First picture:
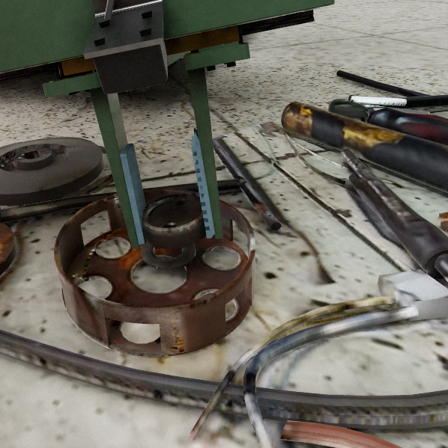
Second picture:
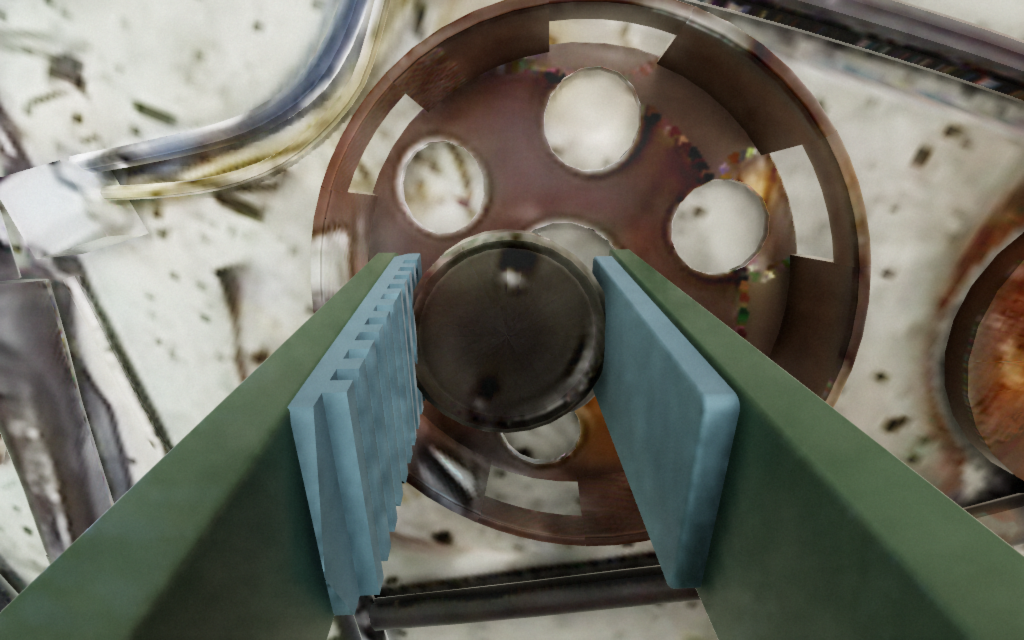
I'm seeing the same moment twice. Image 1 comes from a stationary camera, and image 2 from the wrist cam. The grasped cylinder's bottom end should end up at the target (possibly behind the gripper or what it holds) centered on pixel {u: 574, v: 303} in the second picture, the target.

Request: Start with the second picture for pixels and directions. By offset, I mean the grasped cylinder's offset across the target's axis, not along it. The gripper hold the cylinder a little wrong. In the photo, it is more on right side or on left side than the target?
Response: Left side

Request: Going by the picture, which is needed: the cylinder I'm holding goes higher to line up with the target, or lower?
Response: higher

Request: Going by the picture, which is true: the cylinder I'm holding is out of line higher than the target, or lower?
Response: lower

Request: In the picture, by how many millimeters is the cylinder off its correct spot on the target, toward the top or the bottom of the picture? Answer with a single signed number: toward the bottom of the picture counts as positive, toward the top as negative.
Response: +3 mm

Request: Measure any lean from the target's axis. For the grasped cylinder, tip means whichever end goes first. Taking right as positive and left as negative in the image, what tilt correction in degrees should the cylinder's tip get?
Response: 8°

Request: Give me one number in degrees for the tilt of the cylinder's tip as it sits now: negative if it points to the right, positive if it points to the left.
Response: +8°

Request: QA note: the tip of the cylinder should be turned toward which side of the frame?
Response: Right
